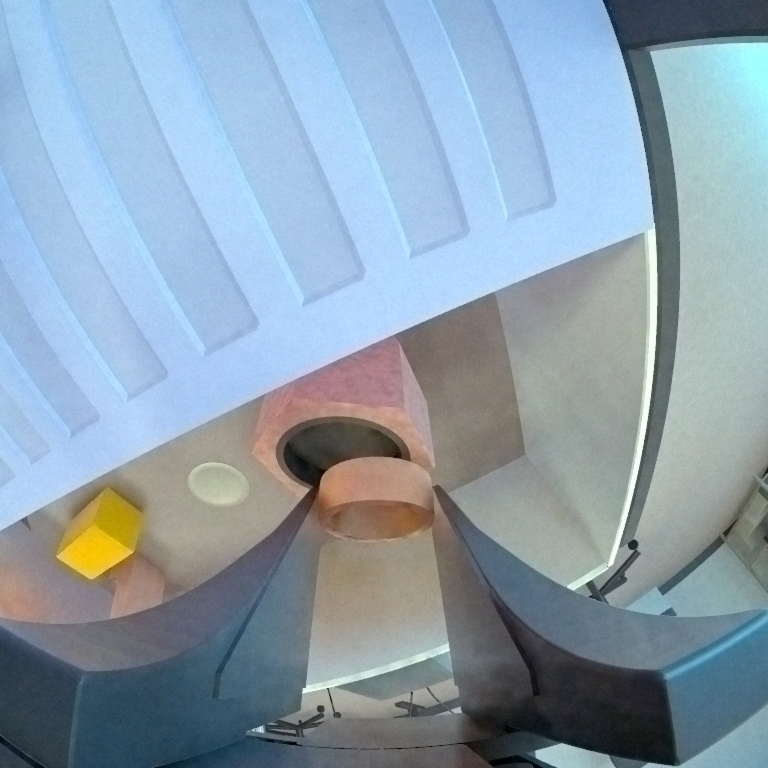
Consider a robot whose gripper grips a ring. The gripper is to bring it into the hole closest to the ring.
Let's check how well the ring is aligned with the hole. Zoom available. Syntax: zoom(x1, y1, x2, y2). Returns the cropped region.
zoom(220, 300, 490, 570)
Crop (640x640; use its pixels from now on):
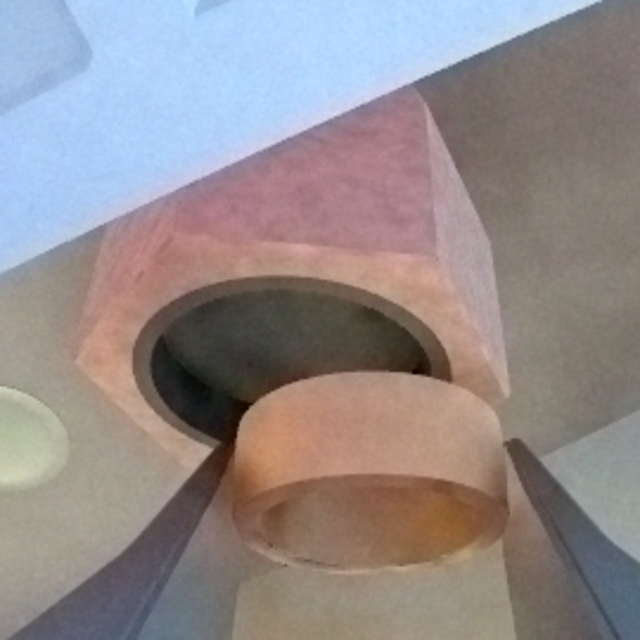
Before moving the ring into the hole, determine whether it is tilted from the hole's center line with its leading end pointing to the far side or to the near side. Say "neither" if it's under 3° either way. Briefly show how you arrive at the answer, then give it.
If it were straight, the ring would be seen about 58° from end-on
It's seen about 63° from end-on
Its tail end leans 63 - 58 = 5° to the far side, so its leading end points to the near side
Final answer: Near side
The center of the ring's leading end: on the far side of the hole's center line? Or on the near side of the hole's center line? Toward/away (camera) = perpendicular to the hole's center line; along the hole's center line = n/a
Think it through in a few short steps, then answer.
Leading end at [369, 437], hole at [290, 383]
Gap along the axis ≈ 2.7 mm
Pushed straight in, it lands at [369, 423]
Its miss has a component of 37.0 px to the far side
Scale that way ≈ 3.67 px/mm
Offset = 37.0 / 3.67 = 10.1 mm
Final answer: Far side
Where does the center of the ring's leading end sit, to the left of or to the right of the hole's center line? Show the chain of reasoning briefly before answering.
Leading end at [369, 437], hole at [290, 383]
Gap along the axis ≈ 2.7 mm
Pushed straight in, it lands at [369, 423]
Its miss has a component of 79.6 px right
Scale that way ≈ 6.57 px/mm
Offset = 79.6 / 6.57 = 12.1 mm
Final answer: Right
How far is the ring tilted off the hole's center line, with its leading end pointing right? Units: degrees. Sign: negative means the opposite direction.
-1
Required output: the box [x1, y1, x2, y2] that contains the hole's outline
[150, 290, 432, 456]
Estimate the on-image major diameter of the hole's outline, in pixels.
282 px
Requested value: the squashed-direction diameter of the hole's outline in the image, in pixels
166 px
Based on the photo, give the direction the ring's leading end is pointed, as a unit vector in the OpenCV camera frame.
[-0.02, -0.73, 0.68]
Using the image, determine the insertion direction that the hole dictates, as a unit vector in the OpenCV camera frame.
[-0.02, -0.67, 0.74]
